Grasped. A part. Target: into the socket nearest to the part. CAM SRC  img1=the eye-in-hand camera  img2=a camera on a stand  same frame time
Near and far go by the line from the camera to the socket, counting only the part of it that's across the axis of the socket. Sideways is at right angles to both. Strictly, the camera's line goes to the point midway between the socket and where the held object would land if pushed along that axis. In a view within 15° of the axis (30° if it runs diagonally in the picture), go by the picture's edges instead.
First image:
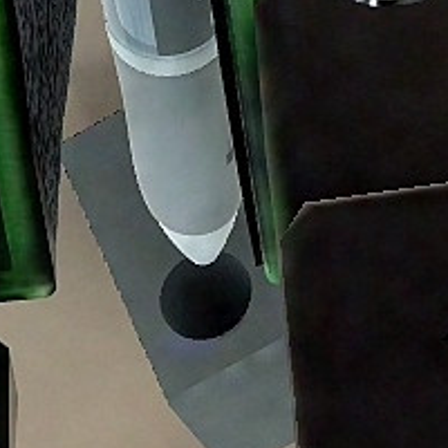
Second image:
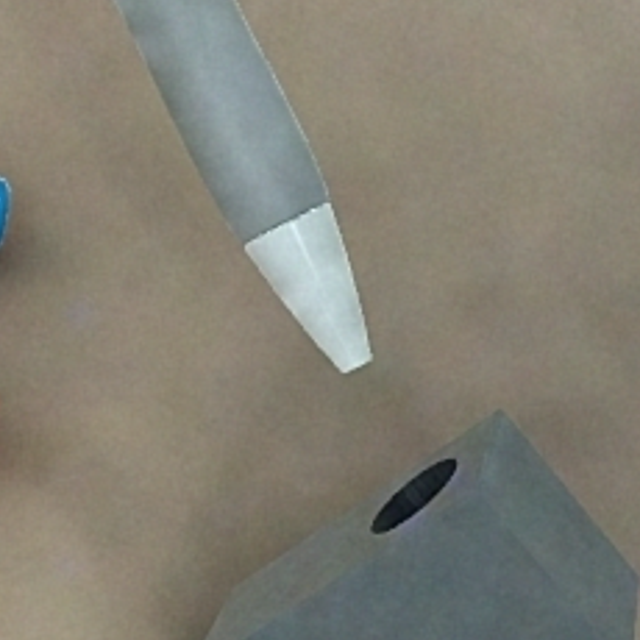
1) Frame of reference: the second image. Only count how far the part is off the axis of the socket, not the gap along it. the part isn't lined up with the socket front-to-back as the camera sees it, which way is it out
back, away from the camera
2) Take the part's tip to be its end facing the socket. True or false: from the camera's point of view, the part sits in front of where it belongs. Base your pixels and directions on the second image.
False
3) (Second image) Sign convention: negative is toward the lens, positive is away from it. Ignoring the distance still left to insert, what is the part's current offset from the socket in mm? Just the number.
1.5
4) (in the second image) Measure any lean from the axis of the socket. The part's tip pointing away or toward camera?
toward
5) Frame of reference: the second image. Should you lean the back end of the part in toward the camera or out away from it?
toward
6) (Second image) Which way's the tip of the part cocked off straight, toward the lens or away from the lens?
Toward
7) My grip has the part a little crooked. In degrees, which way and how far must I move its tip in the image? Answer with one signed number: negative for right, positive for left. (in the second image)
-14°
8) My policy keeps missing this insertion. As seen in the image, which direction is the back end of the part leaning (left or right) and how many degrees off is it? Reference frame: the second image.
Right, 14 degrees
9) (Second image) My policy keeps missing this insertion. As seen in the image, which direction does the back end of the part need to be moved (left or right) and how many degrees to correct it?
Left, 14 degrees
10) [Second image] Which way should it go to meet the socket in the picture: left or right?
Left
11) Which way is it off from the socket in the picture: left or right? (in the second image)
Right
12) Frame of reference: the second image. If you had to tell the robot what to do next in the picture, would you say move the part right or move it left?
I'd say move it left.
